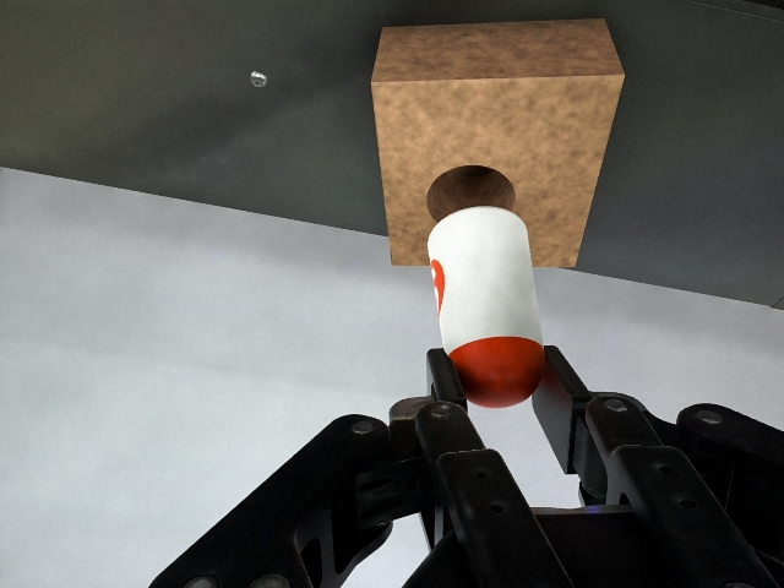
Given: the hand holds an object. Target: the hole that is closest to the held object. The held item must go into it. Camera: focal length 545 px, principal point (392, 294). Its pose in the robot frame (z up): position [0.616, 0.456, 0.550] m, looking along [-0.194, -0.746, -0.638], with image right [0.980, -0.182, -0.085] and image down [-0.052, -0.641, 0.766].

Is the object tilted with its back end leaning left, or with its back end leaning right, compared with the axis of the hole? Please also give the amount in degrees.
Right, 6 deg

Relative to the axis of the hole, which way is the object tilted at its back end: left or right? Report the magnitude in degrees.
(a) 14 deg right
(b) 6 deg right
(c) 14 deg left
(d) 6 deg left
b

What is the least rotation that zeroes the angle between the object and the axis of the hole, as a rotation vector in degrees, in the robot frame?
[-9, -5, 0]

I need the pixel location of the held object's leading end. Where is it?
(476, 234)

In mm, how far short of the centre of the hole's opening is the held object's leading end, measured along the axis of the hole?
28.5 mm

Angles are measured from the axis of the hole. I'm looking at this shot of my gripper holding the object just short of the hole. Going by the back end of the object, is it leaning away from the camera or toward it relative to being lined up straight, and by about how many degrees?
Away from the camera, 9°

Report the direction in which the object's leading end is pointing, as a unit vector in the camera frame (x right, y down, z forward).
[-0.04, -0.85, 0.52]

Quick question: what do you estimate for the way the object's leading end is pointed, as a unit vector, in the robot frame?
[-0.09, 0.16, -0.98]

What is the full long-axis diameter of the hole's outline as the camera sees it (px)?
89 px

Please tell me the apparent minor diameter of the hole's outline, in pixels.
68 px

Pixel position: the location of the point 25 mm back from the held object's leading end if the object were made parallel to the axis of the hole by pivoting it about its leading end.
(477, 290)

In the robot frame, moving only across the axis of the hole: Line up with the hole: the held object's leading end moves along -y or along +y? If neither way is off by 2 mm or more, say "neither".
-y

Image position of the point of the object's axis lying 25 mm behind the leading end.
(485, 296)

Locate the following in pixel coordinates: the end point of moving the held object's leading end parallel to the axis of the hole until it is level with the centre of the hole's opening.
(475, 181)

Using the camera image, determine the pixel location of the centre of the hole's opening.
(470, 201)

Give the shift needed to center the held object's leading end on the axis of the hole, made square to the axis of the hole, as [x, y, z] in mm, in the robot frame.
[-2.4, -9.4, 0.0]

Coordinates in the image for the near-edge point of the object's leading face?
(476, 203)

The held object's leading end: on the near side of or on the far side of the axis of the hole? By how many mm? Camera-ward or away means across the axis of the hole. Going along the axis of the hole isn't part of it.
Near side, 9.5 mm

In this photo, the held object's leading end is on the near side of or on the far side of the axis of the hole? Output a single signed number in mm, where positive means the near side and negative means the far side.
+9.5

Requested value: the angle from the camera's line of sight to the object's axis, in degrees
53 deg
